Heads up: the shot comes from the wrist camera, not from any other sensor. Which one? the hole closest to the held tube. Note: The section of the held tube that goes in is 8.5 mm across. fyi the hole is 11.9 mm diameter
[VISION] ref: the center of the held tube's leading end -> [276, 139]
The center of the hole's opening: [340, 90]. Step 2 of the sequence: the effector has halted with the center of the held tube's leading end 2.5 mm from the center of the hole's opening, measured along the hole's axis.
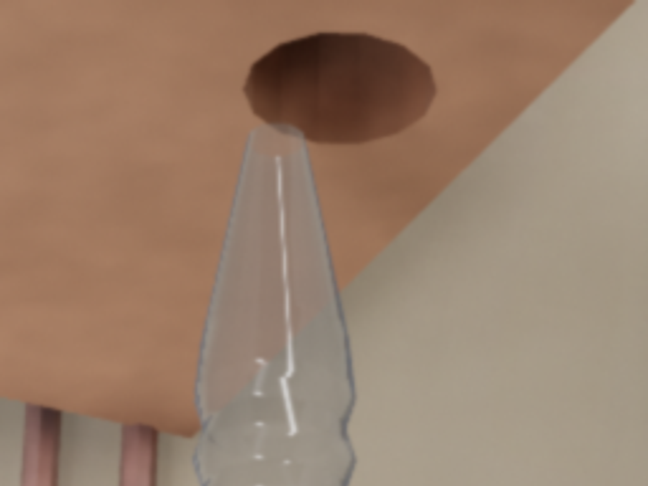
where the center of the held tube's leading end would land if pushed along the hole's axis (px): [277, 104]
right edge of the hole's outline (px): [436, 92]
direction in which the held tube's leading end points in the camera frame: [0.00, -0.94, 0.34]
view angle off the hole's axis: 56°

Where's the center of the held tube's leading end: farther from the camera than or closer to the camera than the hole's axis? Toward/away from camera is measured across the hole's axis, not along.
farther

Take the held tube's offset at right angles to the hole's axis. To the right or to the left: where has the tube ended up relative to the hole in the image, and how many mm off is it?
To the left, 3.9 mm

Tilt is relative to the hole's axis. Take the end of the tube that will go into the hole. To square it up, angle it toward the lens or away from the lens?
Toward the lens
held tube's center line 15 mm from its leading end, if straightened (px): [270, 358]
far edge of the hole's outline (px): [337, 144]
